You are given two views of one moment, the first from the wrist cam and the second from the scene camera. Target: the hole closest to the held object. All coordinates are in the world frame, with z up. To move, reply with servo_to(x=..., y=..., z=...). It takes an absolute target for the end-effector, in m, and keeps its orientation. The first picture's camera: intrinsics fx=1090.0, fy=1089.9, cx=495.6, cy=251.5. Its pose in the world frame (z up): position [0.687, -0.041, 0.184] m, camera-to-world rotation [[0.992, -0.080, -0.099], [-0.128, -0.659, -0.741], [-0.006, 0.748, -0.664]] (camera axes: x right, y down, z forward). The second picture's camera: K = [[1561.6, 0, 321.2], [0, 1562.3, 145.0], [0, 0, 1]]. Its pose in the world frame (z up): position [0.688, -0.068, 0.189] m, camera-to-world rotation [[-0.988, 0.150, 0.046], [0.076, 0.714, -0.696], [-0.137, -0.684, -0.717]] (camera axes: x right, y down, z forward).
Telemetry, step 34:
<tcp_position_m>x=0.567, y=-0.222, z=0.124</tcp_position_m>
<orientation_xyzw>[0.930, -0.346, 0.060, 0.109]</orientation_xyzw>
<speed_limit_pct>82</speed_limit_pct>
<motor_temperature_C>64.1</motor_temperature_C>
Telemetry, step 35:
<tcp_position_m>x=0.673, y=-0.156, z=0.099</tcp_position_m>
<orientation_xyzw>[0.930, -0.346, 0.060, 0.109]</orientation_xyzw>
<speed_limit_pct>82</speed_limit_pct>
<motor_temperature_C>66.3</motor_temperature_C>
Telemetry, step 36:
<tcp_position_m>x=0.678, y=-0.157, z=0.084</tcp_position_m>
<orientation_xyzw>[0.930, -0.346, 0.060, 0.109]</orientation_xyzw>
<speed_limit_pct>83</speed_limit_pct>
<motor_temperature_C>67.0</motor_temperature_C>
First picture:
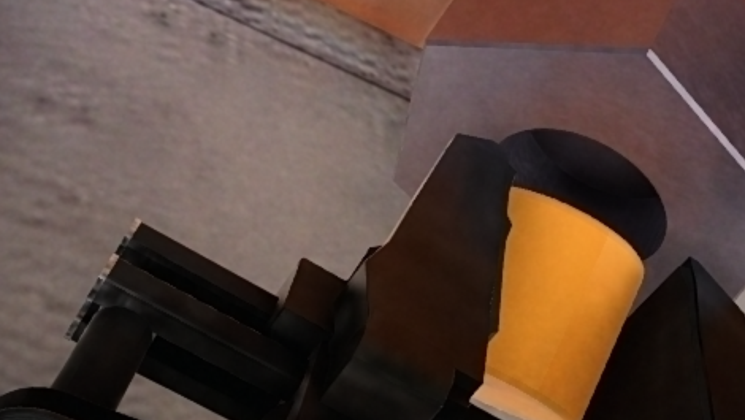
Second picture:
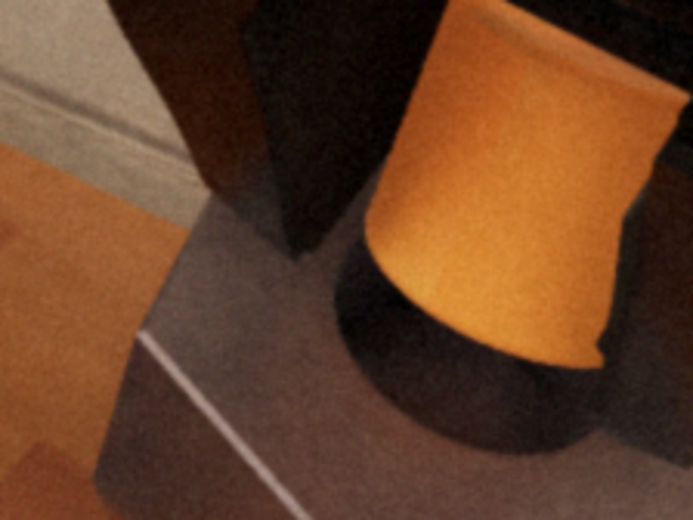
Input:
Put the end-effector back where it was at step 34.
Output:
servo_to(x=0.567, y=-0.222, z=0.124)

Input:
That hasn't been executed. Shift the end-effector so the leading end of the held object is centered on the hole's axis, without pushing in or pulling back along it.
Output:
servo_to(x=0.678, y=-0.157, z=0.084)

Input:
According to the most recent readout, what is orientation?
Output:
[0.930, -0.346, 0.060, 0.109]
